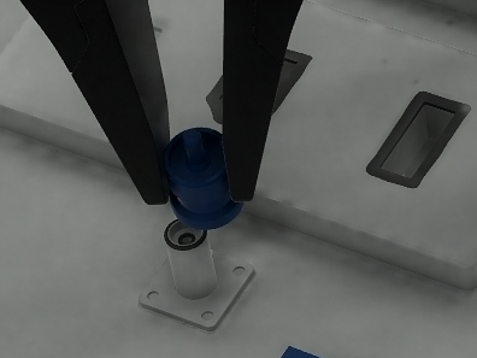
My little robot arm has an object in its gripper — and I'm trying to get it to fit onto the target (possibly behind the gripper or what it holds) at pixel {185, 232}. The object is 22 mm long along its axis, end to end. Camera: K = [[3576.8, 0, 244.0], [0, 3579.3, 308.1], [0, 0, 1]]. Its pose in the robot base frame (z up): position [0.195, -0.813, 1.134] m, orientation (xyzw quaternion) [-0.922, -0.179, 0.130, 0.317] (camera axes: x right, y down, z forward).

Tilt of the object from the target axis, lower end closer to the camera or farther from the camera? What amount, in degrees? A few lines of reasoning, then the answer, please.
If it were straight, the object would be seen about 42° from end-on
It's seen about 32° from end-on
Its upper end leans 42 - 32 = 10° closer to the camera, so its lower end points farther from the camera
Answer: farther, 10°

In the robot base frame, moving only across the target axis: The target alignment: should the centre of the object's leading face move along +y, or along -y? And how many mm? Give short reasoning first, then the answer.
Move right ≈ -5.7 mm, along [0.83, 0.56, 0.00]
Move farther from the camera ≈ 1.9 mm, along [-0.56, 0.83, 0.00]
y: -5.7 × 0.56 + 1.9 × 0.83 = -1.6 mm
Answer: -y, 1.6 mm

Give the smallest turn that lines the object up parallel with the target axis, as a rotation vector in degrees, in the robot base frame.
[-9, -3, 0]

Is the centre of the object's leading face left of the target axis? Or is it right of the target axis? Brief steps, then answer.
Lower end at (208, 198), target at (185, 232)
Gap along the axis ≈ 10.1 mm
Pushed straight on, it lands at (215, 233)
Its miss has a component of 29.5 px right
Scale that way ≈ 5.2 px/mm
Offset = 29.5 / 5.2 = 5.7 mm
Answer: right

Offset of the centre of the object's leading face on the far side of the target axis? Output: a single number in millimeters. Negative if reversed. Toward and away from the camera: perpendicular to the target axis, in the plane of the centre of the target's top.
-1.9

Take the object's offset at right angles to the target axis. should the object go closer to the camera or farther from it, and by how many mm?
farther from the camera, 1.9 mm

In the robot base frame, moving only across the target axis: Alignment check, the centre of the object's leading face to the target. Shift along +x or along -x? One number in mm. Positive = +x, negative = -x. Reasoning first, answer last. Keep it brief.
Move right ≈ -5.7 mm, along [0.83, 0.56, 0.00]
Move farther from the camera ≈ 1.9 mm, along [-0.56, 0.83, 0.00]
x: -5.7 × 0.83 + 1.9 × -0.56 = -5.8 mm
Answer: -5.8

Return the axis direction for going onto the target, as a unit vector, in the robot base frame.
[0.00, 0.00, -1.00]
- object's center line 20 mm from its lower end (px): (192, 143)
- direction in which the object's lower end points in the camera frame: [0.14, 0.49, 0.86]
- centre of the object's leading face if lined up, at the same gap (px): (177, 197)
